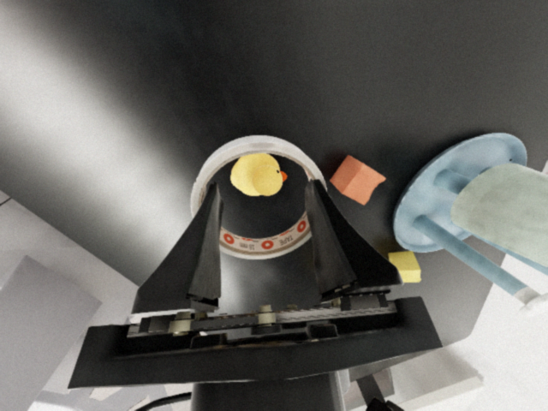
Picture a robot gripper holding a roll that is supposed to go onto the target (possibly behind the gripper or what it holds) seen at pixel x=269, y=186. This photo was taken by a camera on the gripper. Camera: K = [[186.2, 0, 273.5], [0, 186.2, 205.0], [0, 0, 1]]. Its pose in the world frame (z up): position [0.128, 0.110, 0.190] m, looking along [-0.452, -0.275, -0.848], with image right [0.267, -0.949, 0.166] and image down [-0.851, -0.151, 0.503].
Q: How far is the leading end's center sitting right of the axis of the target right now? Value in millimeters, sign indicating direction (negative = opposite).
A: -9.4

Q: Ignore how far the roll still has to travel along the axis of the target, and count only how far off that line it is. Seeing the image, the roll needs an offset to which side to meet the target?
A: The right

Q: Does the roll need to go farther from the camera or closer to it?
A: Farther from the camera, by 4.8 mm.

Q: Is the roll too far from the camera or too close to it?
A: Too close to the camera, by 4.8 mm.

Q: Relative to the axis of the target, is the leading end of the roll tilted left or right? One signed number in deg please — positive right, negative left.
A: 1

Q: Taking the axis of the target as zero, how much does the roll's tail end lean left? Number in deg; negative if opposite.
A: 1

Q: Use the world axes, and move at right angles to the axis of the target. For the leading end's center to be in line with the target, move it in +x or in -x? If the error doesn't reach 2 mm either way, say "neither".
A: neither

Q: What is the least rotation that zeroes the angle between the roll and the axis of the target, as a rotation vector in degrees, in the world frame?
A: [0, 1, 0]

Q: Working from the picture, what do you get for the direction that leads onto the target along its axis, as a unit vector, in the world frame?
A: [0.00, 0.00, -1.00]

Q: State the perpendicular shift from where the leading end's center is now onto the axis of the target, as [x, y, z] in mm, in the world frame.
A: [0.2, -10.5, 0.0]

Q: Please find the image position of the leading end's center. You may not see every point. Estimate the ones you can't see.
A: [260, 198]

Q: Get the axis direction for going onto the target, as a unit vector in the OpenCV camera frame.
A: [-0.17, -0.50, 0.85]

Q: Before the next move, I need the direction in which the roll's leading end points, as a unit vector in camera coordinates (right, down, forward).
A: [-0.16, -0.51, 0.84]

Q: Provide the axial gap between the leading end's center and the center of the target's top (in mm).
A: 25.3

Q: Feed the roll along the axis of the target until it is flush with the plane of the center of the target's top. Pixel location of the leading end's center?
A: [257, 184]

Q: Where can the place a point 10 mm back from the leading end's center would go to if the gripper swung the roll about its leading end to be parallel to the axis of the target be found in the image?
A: [261, 205]

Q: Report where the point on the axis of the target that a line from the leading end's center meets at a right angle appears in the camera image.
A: [274, 200]
